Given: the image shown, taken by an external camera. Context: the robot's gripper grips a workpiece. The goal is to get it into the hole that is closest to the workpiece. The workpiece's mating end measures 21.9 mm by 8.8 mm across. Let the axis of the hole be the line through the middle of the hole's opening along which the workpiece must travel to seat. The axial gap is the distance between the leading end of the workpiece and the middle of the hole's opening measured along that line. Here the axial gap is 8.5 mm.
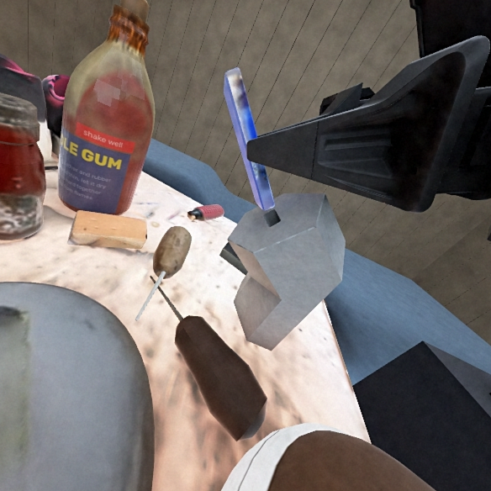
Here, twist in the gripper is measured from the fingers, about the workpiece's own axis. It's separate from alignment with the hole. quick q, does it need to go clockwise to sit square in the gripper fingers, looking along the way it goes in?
yes

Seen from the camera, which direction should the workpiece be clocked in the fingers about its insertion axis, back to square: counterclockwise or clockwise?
clockwise

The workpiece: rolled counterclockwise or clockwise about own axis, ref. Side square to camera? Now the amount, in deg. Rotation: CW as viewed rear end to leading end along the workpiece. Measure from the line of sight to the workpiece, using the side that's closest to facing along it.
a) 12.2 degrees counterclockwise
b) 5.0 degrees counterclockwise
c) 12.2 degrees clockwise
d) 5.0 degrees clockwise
a

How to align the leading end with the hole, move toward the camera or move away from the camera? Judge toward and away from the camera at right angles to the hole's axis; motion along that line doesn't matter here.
Toward

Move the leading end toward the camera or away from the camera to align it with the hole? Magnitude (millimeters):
Toward, 4.5 mm

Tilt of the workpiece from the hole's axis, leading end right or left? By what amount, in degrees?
Left, 11.6 degrees

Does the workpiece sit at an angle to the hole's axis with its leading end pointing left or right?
Left

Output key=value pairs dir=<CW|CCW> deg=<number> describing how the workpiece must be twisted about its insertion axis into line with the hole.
dir=CW deg=8.1

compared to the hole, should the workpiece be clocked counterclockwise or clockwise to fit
clockwise
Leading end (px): [265, 205]
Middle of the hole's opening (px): [271, 217]
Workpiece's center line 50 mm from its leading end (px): [245, 133]
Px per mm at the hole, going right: 1.5
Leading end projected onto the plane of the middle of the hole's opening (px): [270, 215]
